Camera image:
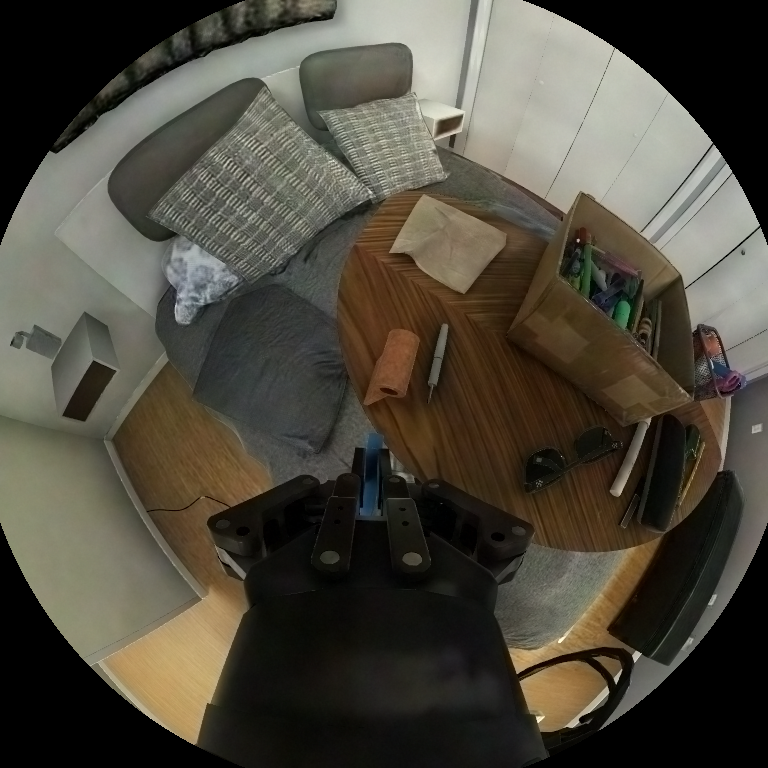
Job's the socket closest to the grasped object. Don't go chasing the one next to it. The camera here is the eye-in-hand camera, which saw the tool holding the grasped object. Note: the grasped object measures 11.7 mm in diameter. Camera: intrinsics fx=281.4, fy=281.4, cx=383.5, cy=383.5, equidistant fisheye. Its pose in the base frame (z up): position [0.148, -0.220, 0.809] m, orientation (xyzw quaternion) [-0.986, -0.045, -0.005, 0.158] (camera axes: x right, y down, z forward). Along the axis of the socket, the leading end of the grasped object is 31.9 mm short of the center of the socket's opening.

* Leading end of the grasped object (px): (376, 434)
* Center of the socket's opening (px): (388, 391)
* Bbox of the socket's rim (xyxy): [379, 387, 398, 395]
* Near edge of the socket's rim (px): (389, 388)
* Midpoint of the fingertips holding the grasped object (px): (371, 462)
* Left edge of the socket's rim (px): (379, 388)
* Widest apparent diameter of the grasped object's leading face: 15 px
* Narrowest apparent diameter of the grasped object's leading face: 3 px
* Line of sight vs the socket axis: 73°
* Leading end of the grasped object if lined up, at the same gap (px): (376, 434)
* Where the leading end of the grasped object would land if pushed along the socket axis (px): (388, 391)
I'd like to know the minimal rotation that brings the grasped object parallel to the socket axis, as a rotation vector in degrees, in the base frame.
[4, -1, -9]
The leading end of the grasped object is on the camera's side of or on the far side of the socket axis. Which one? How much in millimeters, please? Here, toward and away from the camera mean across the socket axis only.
Unclear from this view: somewhere between 6.0 mm to the camera's side and 5.0 mm to the far side. I'd look again from closer, or from another side.
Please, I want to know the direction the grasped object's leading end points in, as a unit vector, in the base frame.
[0.03, 1.00, -0.08]
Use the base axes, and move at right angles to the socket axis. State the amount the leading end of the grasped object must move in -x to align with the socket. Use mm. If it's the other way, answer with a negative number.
-0.1
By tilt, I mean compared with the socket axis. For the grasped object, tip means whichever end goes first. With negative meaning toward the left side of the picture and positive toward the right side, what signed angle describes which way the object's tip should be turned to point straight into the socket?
+9°
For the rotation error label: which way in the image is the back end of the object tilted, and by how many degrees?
Right, 9°
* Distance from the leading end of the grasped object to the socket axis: 0.1 mm
